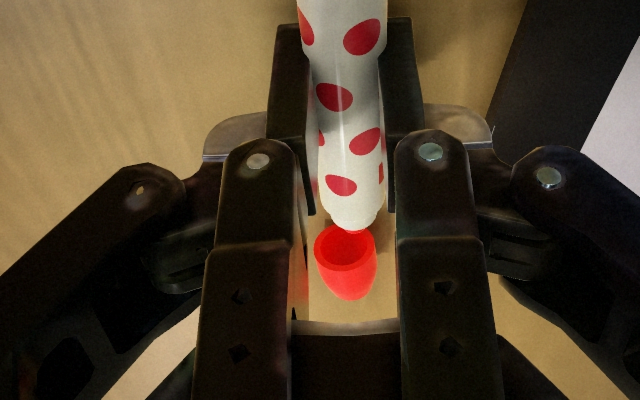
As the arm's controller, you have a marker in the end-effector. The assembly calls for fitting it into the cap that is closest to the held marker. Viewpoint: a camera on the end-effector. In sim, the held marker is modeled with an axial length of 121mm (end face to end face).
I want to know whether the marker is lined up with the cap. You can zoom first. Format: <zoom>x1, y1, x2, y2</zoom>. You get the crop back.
<zoom>250, 40, 500, 290</zoom>
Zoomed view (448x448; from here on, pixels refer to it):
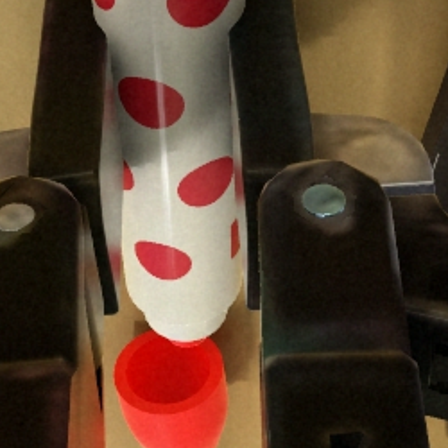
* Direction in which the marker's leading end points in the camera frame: [0.07, 0.56, 0.82]

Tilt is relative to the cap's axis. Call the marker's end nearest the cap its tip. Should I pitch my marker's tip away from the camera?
No.

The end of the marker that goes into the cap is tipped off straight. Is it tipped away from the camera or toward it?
away
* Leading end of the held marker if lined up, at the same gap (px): (162, 343)

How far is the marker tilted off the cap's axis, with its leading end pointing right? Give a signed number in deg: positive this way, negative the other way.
-4
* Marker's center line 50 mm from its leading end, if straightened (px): (139, 85)
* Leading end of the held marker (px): (187, 333)
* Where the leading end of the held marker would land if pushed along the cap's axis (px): (192, 359)

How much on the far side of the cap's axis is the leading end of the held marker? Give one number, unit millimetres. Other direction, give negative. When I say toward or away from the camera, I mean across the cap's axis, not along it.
+1.0

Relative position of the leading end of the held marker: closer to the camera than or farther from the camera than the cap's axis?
Farther
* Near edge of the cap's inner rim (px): (174, 403)
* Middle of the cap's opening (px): (168, 369)
